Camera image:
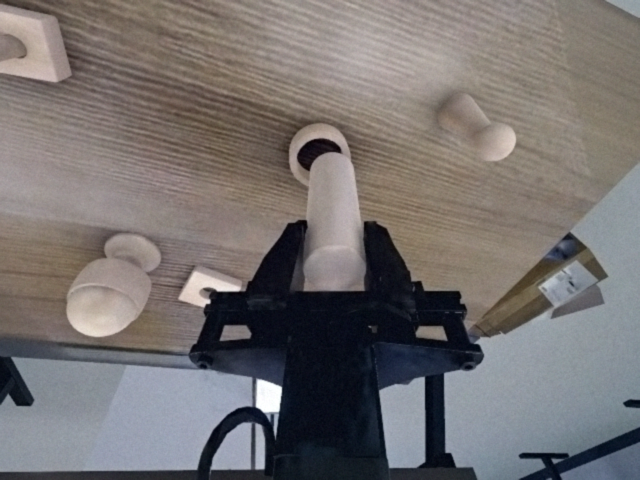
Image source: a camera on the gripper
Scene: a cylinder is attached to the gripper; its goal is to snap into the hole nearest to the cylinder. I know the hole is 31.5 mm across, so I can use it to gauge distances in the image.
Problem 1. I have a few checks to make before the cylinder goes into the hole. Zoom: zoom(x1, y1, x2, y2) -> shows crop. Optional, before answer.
zoom(220, 110, 440, 330)
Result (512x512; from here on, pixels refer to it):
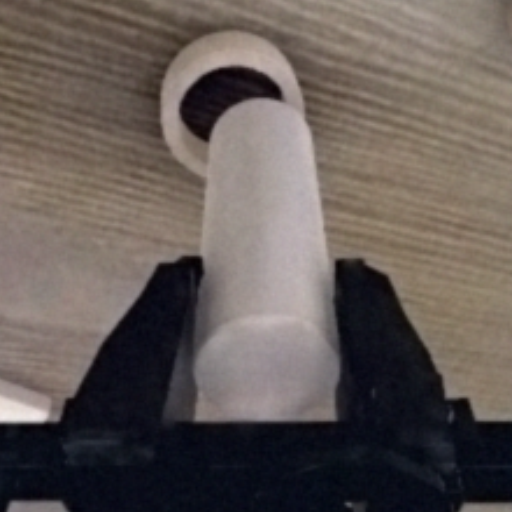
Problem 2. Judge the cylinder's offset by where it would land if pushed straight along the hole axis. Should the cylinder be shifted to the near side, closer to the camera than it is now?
Yes
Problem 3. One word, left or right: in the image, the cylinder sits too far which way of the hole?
right
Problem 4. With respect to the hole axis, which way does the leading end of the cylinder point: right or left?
Right
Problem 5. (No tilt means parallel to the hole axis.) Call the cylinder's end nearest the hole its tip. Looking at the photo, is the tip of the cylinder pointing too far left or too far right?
It's pointing too far right.
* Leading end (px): (260, 145)
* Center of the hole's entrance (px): (233, 120)
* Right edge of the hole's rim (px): (288, 108)
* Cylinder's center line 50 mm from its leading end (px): (263, 250)
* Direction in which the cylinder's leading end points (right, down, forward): [0.02, -0.66, 0.76]
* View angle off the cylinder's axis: 28.8 deg
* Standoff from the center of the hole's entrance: 4 mm
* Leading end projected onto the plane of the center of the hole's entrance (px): (259, 139)
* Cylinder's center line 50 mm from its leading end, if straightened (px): (284, 246)
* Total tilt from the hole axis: 5.7 deg
